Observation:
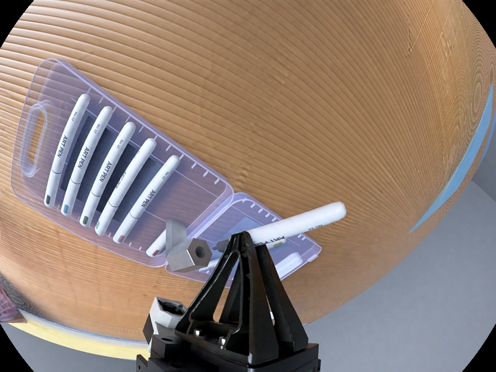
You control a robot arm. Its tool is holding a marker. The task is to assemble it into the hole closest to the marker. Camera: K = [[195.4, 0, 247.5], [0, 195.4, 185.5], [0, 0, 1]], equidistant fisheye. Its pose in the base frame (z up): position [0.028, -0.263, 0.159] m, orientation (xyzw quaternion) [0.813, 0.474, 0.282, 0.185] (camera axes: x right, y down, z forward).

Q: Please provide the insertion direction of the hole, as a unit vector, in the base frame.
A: [0.30, -0.90, -0.32]
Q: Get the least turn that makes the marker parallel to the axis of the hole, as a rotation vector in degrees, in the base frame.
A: [-6, -2, 0]
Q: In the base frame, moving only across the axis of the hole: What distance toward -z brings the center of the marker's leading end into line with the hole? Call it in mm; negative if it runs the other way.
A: -0.4
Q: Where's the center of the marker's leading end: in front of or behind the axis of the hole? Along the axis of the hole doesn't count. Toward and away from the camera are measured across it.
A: behind
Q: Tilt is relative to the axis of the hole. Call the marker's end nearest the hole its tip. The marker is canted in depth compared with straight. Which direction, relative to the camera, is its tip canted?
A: Away from the camera
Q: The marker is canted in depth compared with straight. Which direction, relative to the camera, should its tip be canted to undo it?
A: Toward the camera
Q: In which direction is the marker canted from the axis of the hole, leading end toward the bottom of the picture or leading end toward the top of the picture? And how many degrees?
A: 5.2° up
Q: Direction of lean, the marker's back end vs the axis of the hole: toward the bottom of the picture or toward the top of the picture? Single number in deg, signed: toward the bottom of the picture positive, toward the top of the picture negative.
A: 5.2
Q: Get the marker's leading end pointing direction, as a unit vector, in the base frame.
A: [0.29, -0.85, -0.43]
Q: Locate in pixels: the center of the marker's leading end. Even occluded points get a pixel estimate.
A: (212, 248)
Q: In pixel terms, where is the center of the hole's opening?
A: (200, 252)
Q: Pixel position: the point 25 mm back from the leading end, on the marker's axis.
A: (235, 243)
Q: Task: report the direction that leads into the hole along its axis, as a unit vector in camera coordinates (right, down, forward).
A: [-0.76, 0.45, 0.47]
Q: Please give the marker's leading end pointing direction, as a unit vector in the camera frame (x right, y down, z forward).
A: [-0.76, 0.36, 0.55]
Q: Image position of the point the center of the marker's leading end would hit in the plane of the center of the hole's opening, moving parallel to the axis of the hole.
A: (202, 252)
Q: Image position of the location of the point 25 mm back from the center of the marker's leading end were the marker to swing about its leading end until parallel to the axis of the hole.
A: (236, 239)
